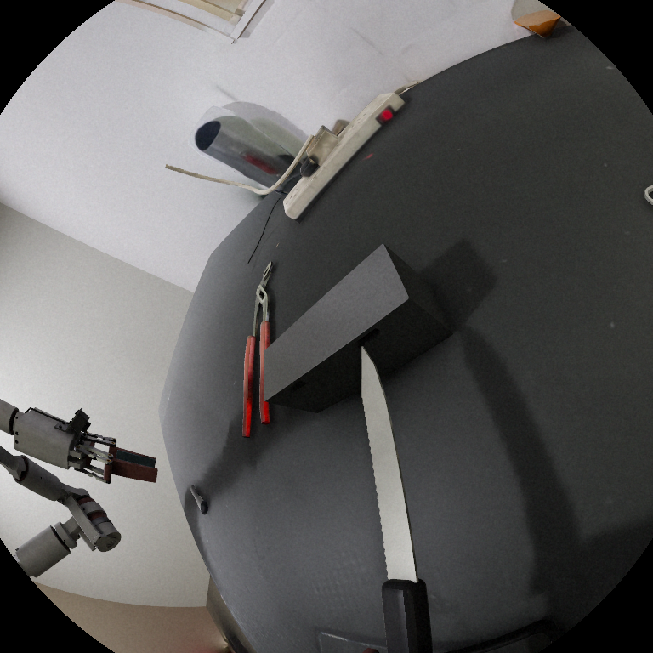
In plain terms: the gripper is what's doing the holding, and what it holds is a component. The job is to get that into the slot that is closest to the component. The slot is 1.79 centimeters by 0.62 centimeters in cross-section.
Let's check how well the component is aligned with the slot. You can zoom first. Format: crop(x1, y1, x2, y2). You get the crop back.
crop(280, 270, 440, 430)
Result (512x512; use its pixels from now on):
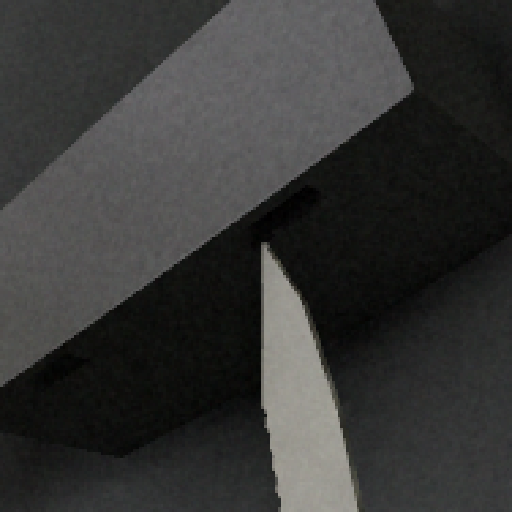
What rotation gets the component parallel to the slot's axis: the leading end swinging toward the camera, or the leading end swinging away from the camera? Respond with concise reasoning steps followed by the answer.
If it were straight, the component would be seen about 57° from end-on
It's seen about 53° from end-on
Its back end leans 57 - 53 = 4° toward the camera, so its leading end points away from the camera
Answer: toward
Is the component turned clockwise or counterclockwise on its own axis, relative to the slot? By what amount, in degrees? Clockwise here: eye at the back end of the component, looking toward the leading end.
counterclockwise, 15 degrees
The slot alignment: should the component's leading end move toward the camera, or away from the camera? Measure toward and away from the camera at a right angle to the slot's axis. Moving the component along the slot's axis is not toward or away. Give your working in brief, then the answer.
Leading end at (265, 243), slot at (278, 219)
Gap along the axis ≈ 6.2 mm
Pushed straight in, it lands at (257, 211)
Its miss has a component of 13.0 px toward the camera
Scale that way ≈ 3.5 px/mm
Offset = 13.0 / 3.5 = 3.7 mm
Answer: away
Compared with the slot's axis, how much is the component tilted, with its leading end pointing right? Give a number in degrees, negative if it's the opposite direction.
1
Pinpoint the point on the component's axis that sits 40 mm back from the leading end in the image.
(311, 479)
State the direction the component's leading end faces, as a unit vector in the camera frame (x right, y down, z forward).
[-0.08, -0.74, 0.67]
